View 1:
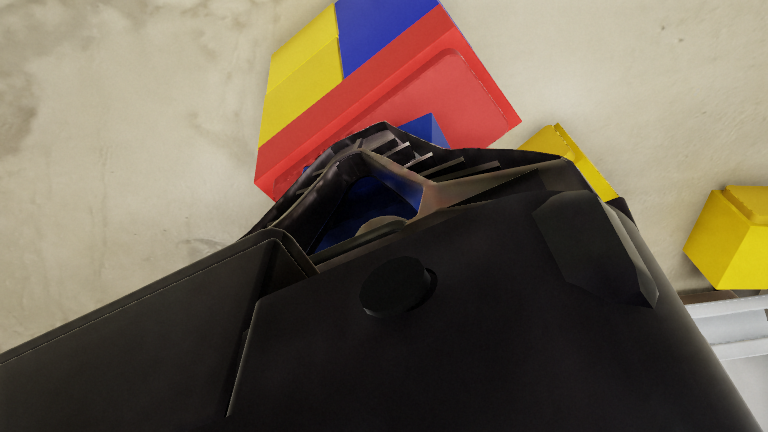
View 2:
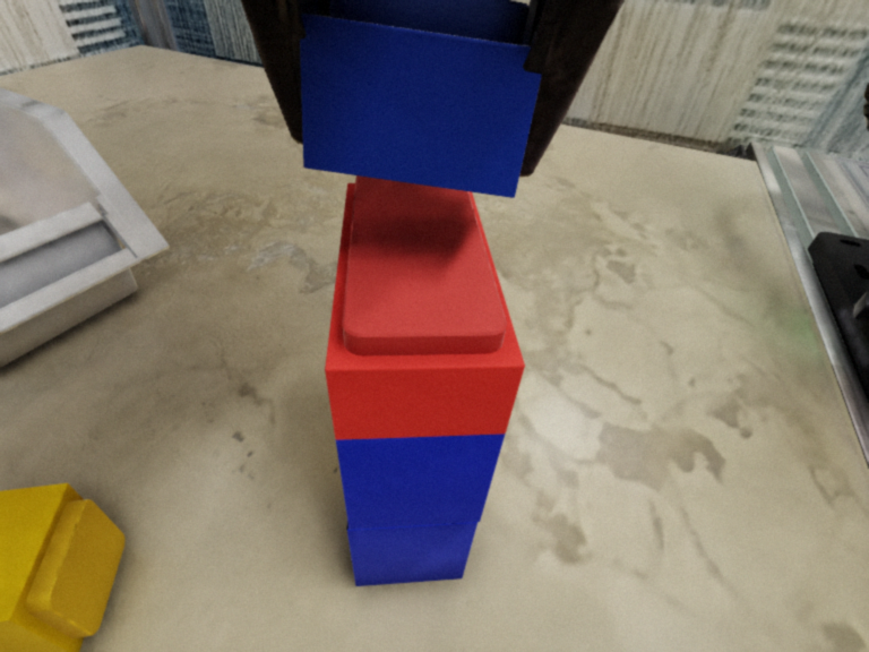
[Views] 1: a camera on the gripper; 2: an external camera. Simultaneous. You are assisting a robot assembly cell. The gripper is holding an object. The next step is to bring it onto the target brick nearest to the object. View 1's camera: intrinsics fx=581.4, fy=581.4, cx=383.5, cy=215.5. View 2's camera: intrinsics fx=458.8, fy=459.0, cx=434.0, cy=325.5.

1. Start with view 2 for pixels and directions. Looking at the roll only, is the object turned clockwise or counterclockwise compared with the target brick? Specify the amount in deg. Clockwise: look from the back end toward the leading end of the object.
9° clockwise
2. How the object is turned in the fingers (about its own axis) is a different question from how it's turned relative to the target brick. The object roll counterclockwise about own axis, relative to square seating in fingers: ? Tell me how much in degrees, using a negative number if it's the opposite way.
0
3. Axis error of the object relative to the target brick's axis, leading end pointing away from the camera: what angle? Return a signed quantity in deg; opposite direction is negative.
-10
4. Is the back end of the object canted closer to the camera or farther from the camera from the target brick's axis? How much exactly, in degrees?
10° farther
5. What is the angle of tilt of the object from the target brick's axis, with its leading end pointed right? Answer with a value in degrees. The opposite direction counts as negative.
-4
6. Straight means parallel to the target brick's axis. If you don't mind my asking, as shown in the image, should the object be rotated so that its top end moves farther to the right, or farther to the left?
Its top end should move 4° farther to the left.
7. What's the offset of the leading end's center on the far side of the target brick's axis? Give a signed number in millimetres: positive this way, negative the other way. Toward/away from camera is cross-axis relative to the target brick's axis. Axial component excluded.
-0.3
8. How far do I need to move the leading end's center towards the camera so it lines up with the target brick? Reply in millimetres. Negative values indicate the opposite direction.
-0.3
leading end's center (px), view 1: (398, 195)
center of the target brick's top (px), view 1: (389, 161)
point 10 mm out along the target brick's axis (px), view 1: (394, 182)
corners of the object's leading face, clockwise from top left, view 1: (303, 167), (431, 111), (489, 221), (371, 263)
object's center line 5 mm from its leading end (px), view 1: (397, 208)
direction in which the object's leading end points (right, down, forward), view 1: [0.07, -0.61, 0.79]
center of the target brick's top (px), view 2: (417, 233)
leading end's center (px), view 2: (419, 159)
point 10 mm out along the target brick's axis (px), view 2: (418, 187)
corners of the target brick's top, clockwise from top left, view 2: (355, 169), (464, 171), (512, 333), (339, 336)
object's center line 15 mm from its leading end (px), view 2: (428, 63)
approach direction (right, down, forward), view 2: [-0.06, 0.73, 0.68]
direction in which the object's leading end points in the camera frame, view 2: [-0.12, 0.83, 0.54]
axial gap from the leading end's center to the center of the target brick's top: 15.5 mm
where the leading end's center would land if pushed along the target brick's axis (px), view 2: (416, 234)
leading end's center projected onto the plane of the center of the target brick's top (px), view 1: (390, 161)
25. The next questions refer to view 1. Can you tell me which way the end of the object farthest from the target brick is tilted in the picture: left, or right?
Left
